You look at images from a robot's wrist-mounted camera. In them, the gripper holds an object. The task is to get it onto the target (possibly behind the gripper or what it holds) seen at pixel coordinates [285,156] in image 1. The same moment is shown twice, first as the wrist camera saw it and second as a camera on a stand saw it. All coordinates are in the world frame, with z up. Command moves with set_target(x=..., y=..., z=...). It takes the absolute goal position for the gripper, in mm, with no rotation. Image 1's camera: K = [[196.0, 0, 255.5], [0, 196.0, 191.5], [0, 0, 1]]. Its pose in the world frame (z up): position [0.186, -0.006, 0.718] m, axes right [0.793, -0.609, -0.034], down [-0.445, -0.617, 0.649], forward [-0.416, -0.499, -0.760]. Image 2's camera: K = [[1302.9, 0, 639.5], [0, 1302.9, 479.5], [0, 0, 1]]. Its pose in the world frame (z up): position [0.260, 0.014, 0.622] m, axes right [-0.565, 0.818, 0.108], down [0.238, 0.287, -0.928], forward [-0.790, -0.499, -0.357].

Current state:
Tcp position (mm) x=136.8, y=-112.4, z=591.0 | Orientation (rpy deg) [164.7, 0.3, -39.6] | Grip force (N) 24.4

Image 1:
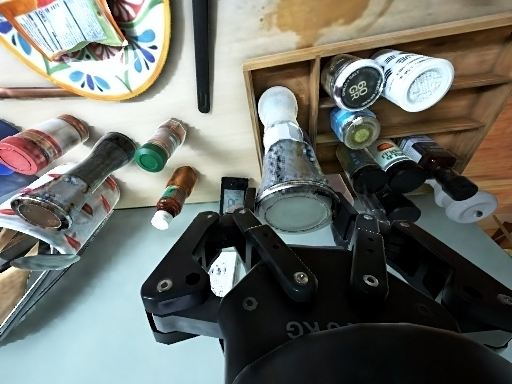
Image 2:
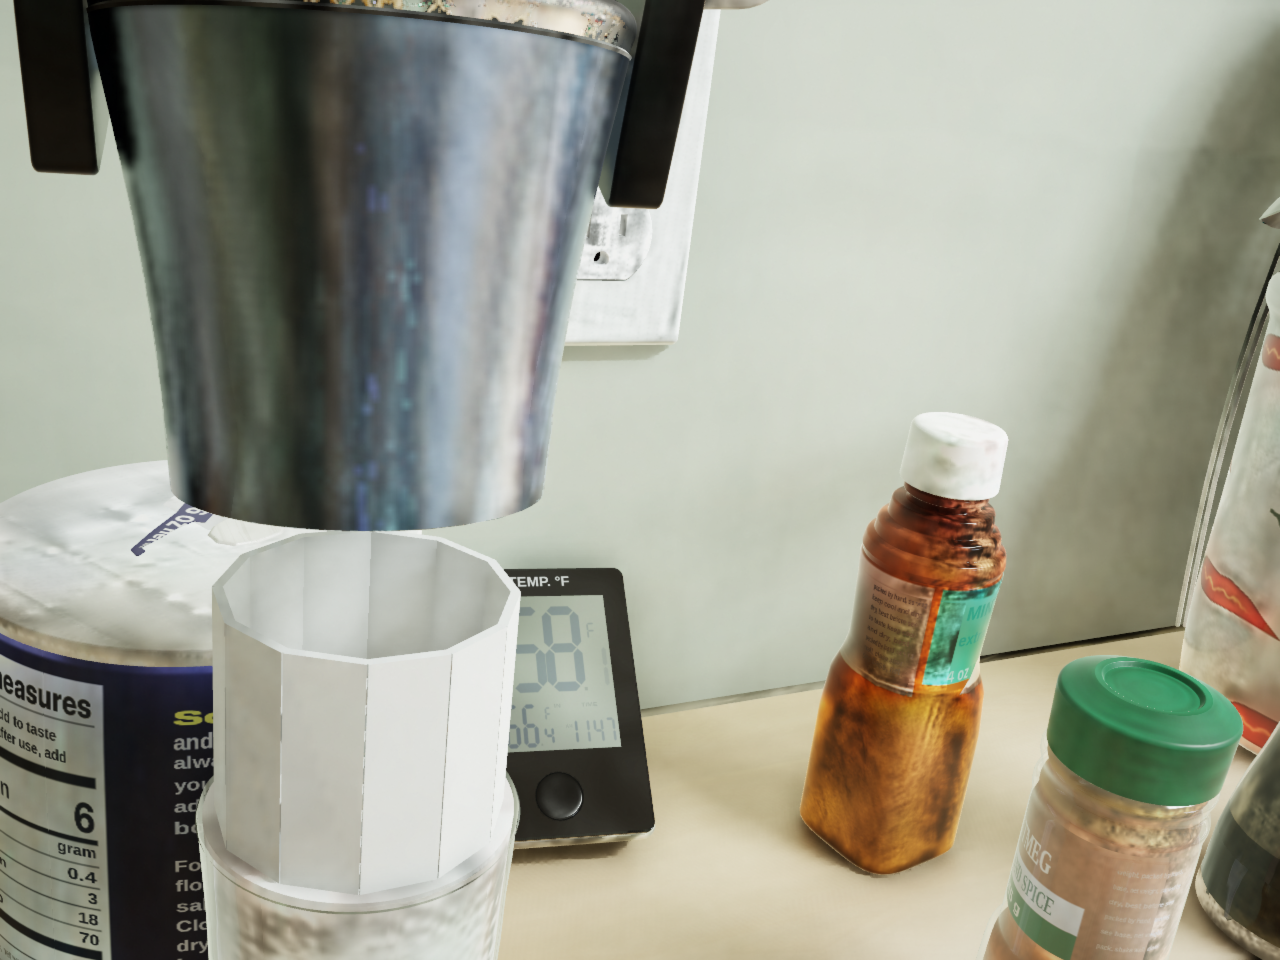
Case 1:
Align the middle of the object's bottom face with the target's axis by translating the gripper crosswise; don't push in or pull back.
set_target(x=132.5, y=-114.6, z=591.0)
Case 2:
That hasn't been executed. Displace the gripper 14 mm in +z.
set_target(x=136.8, y=-112.4, z=605.0)
